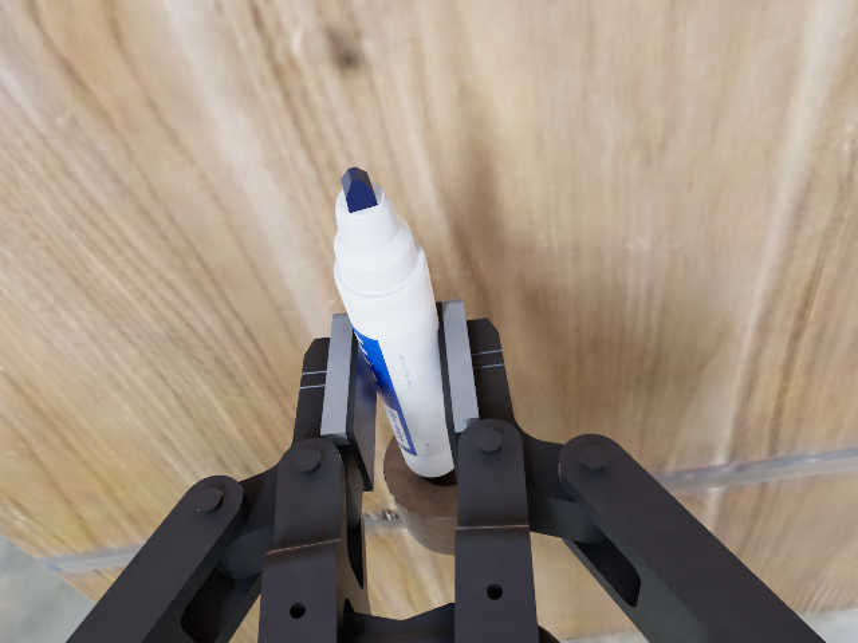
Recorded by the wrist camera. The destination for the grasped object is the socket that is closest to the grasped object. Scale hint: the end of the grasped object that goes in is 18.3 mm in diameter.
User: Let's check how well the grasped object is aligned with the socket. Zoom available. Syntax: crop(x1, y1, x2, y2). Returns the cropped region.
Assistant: crop(310, 310, 560, 560)
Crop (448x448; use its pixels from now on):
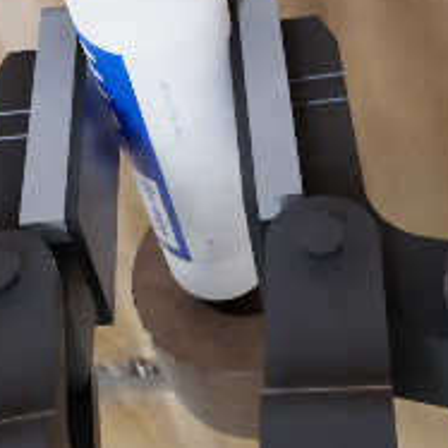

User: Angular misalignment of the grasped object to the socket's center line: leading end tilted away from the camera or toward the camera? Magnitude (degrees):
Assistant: Away, 11 deg

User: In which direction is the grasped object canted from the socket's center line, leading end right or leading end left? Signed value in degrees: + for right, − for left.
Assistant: -1

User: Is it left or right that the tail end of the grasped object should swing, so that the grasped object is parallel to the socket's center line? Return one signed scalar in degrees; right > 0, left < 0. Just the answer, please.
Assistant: -1
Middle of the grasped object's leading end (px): (219, 250)
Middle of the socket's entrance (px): (246, 264)
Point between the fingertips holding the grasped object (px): (169, 77)
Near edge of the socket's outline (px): (262, 312)
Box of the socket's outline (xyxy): [189, 215, 304, 315]
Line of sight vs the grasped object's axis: 23 deg
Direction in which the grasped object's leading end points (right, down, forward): [0.12, 0.54, 0.83]
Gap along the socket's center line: 6 mm
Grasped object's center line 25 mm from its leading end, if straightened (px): (190, 164)
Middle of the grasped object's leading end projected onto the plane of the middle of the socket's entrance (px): (226, 268)
